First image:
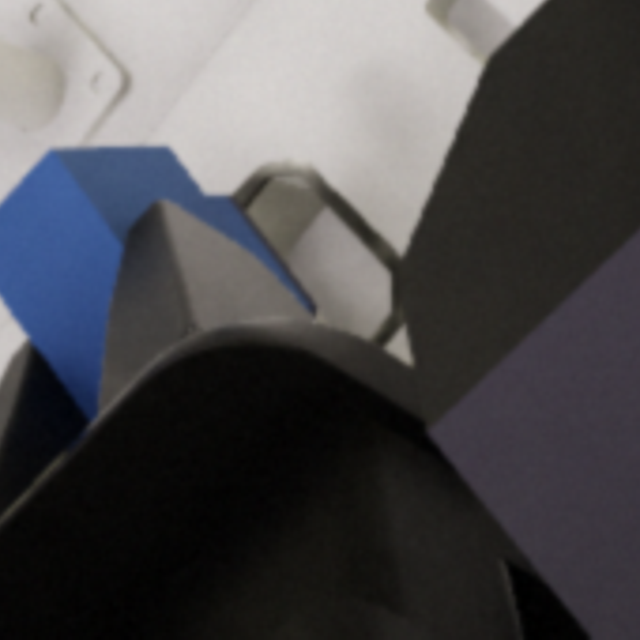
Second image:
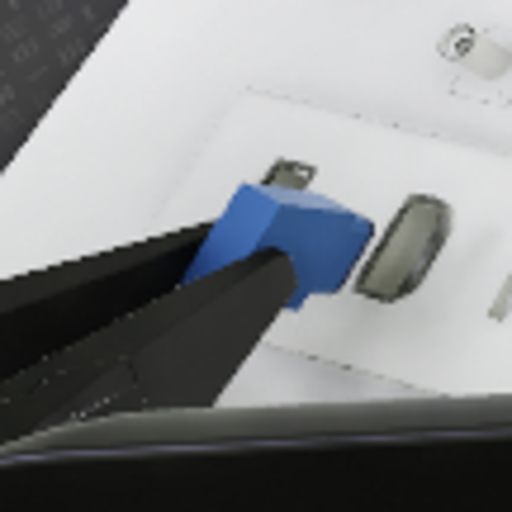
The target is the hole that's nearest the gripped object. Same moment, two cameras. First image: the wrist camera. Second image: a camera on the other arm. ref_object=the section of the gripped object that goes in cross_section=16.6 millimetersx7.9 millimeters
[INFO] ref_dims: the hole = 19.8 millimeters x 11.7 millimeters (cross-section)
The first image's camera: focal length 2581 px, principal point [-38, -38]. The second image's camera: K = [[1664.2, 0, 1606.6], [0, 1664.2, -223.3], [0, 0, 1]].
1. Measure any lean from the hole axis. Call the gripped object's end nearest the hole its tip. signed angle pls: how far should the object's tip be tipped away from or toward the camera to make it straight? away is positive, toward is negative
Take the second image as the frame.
+6°

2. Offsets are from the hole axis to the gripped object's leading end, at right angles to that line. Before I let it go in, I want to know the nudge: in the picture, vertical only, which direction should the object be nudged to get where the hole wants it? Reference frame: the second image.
Up

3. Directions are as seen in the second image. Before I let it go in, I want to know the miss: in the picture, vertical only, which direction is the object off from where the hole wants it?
Down

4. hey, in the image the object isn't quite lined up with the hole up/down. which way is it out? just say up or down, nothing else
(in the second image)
down

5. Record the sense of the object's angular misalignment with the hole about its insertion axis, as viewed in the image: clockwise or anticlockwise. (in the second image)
clockwise

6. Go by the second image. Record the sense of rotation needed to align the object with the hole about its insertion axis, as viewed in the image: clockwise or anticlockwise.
anticlockwise

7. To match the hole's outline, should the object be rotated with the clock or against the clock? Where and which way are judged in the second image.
against

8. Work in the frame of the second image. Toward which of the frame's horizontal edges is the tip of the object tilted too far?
Toward the top edge

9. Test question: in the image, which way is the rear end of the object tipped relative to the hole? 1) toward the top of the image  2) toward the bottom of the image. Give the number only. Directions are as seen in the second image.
2

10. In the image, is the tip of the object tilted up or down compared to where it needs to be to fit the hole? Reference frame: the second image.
up
